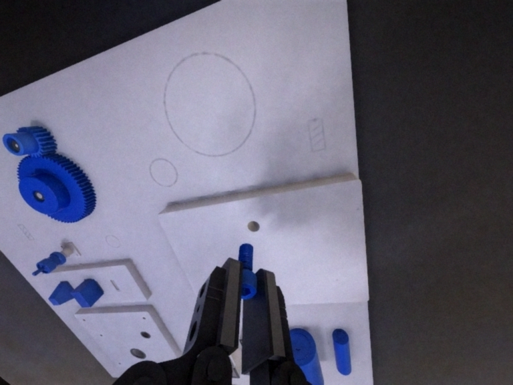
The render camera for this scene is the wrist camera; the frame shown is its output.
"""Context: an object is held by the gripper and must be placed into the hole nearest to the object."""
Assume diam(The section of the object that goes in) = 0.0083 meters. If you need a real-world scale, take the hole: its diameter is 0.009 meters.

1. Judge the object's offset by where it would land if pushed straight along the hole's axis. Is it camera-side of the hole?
Yes.

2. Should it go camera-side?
No.

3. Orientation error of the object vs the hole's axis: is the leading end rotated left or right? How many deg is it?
left, 9°

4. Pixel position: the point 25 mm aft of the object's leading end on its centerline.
(243, 285)

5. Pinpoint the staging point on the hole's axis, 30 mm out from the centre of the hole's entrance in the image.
(245, 254)

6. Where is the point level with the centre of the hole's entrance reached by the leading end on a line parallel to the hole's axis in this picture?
(253, 223)

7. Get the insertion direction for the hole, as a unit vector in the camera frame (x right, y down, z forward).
[0.15, -0.40, 0.91]

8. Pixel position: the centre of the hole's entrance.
(253, 226)

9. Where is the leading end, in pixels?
(246, 247)

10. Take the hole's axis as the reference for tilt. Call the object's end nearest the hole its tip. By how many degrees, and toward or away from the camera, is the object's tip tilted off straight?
5 degrees, toward the camera.

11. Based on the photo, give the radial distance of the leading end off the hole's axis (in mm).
2.7 mm
